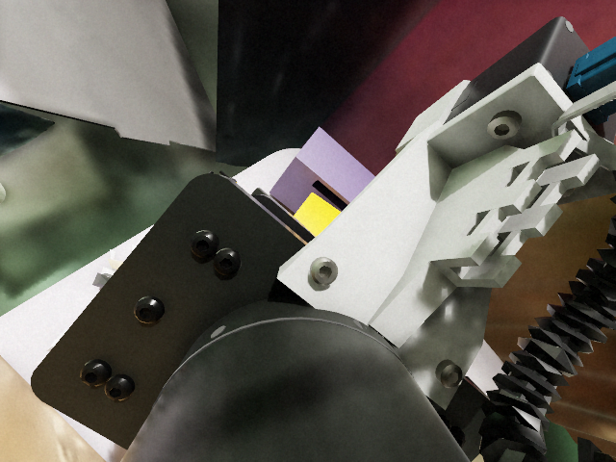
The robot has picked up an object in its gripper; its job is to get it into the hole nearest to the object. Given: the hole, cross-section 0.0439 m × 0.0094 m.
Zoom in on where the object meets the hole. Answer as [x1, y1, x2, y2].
[270, 170, 370, 270]
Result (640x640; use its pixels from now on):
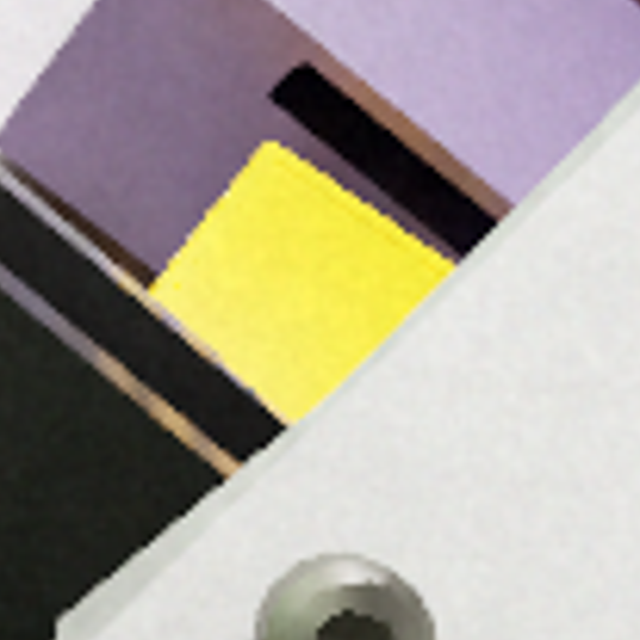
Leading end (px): [399, 235]
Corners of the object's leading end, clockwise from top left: [269, 134], [542, 318], [526, 334], [259, 154]
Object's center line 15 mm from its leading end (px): [339, 322]
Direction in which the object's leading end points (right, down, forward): [0.50, -0.71, 0.50]
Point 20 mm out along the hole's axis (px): [356, 311]
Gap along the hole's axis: 7.2 mm
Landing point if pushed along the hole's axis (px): [423, 194]
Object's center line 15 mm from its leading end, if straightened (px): [346, 325]
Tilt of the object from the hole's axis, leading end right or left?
Right
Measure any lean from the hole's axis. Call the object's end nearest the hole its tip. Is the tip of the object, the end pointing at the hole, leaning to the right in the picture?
Yes
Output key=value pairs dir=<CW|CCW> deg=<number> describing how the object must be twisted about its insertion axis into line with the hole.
dir=CW deg=12
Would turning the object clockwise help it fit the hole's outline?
Yes.
